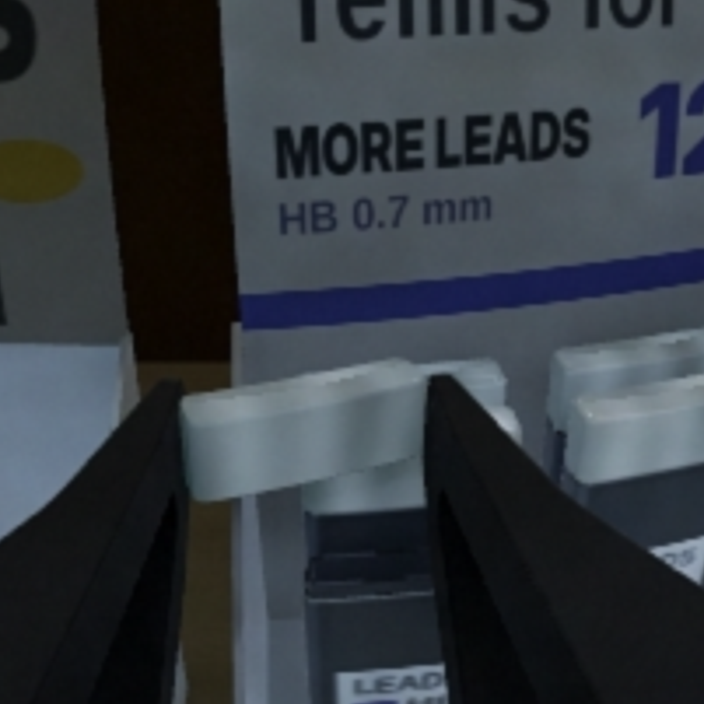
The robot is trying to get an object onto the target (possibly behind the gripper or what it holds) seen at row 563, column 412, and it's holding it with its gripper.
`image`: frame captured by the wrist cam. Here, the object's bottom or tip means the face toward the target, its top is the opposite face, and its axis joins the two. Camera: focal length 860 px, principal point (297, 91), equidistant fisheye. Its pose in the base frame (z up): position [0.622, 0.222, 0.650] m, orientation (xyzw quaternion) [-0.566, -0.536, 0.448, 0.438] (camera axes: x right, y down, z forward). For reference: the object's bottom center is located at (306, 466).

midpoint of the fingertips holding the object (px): (306, 412)
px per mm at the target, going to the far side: 4.6
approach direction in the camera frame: [0.04, 0.98, 0.21]
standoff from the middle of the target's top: 19.4 mm
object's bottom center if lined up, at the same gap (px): (416, 460)
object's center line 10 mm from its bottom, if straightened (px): (303, 404)
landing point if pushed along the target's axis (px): (310, 569)
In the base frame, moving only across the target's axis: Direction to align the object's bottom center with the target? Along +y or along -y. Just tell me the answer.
+y
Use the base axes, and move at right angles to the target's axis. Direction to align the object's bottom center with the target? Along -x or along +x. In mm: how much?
0.3 mm +x
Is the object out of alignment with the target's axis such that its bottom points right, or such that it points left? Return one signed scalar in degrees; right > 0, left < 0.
0
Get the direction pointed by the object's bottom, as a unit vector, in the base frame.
[0.08, -0.01, -1.00]
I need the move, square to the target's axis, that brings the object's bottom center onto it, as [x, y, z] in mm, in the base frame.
[0.3, 14.6, 0.0]
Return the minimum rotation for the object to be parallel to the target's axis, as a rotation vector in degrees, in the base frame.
[1, 4, 0]
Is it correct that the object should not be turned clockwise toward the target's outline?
No
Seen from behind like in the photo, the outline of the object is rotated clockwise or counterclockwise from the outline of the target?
counterclockwise
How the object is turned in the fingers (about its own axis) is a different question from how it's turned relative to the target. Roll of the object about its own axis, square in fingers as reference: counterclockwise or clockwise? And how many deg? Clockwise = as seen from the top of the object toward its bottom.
20 deg counterclockwise
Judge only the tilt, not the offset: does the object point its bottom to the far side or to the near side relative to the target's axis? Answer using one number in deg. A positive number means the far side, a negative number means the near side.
-4
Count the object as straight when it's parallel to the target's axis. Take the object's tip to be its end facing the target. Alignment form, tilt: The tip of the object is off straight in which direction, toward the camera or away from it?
The tip is off straight by 4° toward the camera.
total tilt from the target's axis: 4 deg
